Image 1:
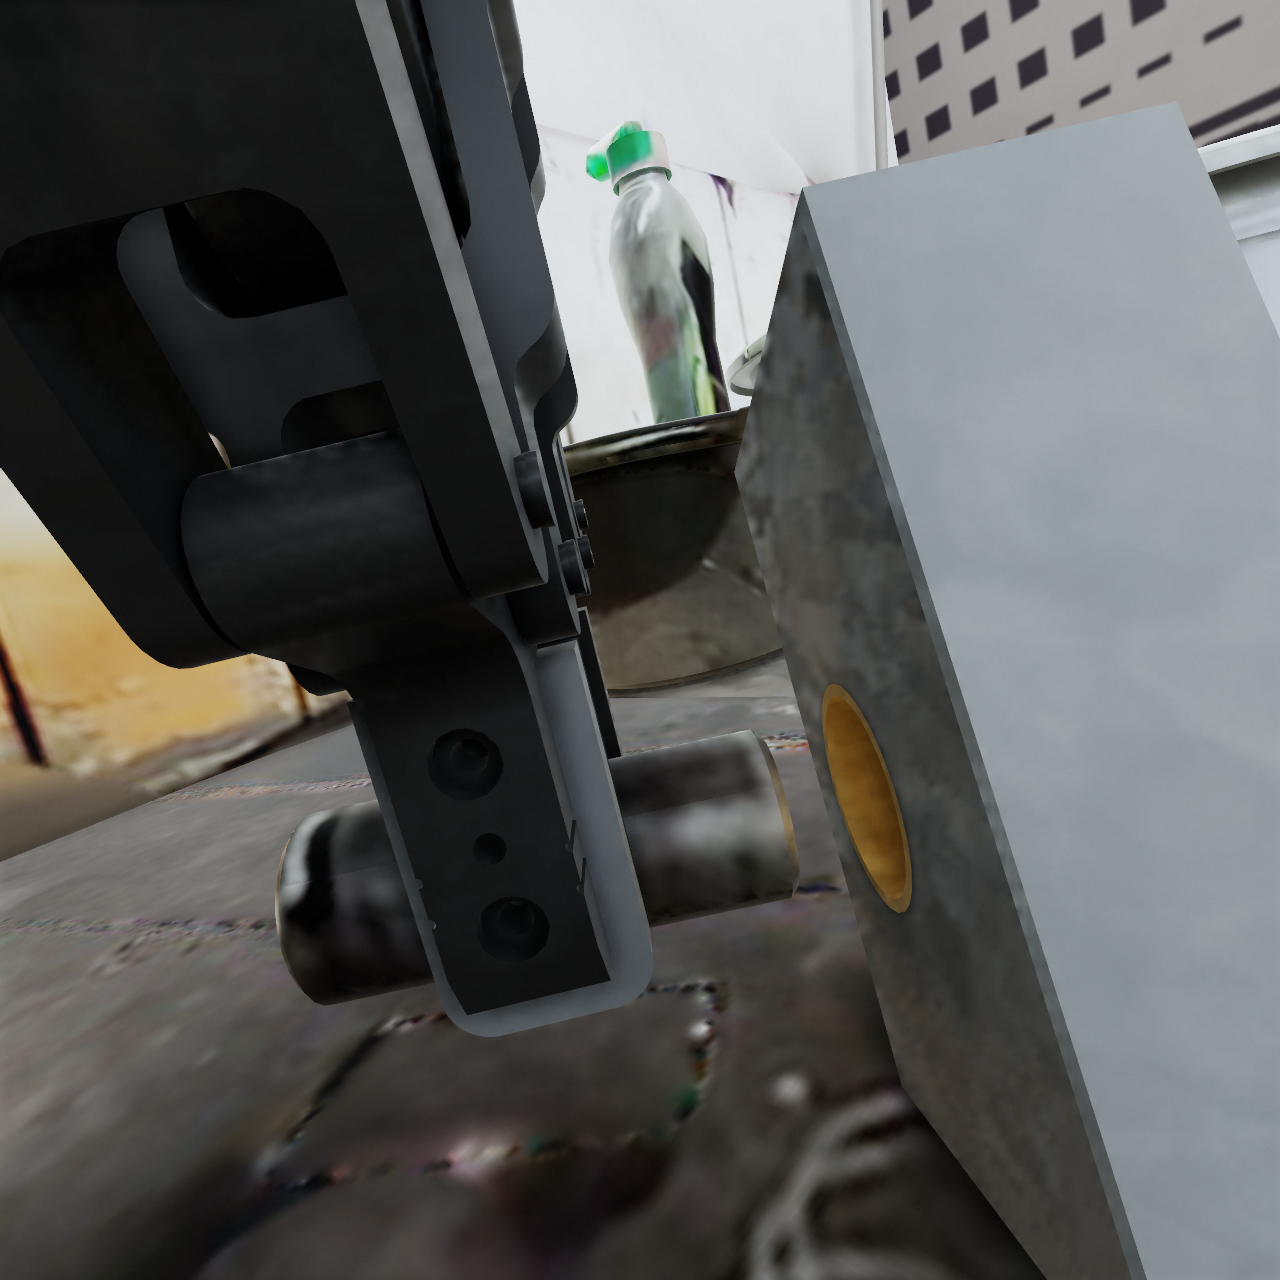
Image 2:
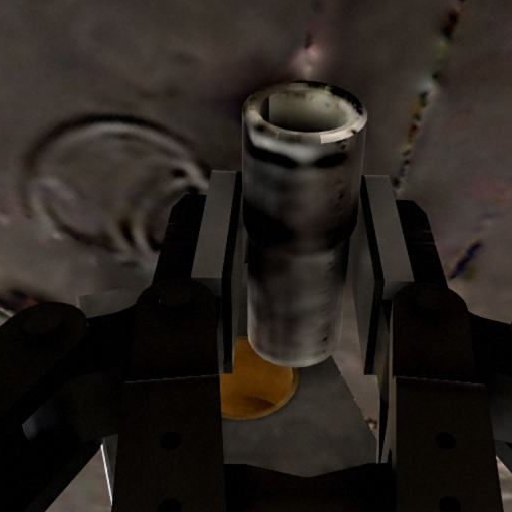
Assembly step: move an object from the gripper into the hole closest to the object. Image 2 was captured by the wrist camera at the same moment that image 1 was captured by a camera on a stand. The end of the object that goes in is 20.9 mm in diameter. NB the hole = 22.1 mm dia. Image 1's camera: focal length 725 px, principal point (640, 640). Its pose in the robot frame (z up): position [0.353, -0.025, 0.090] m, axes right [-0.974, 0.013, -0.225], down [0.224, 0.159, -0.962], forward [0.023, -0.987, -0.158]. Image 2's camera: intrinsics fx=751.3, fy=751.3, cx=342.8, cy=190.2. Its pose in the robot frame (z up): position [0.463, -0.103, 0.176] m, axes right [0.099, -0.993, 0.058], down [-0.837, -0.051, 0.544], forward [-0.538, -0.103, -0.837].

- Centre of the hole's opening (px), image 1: (861, 794)
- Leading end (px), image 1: (777, 809)
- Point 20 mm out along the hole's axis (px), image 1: (683, 836)
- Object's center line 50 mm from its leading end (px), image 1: (386, 892)
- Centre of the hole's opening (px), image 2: (243, 375)
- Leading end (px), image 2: (294, 336)
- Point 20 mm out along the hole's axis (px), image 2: (243, 308)
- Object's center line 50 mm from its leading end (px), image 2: (303, 146)
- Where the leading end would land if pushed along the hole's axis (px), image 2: (293, 360)
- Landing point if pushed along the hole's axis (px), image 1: (837, 795)

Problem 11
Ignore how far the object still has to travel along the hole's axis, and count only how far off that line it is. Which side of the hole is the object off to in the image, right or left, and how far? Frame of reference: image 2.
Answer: Right, 11 mm

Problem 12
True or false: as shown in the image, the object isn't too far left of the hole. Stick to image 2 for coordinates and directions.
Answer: True

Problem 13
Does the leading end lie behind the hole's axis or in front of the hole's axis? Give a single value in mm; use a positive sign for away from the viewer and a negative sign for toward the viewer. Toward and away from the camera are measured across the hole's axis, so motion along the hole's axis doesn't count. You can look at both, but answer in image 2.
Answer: 4

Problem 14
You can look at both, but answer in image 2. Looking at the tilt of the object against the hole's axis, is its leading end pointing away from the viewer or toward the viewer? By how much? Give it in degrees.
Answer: Away, 1.5°

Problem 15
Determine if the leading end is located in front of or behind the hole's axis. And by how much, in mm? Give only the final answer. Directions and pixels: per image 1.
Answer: Behind, 12 mm

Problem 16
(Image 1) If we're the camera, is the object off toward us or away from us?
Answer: away from us
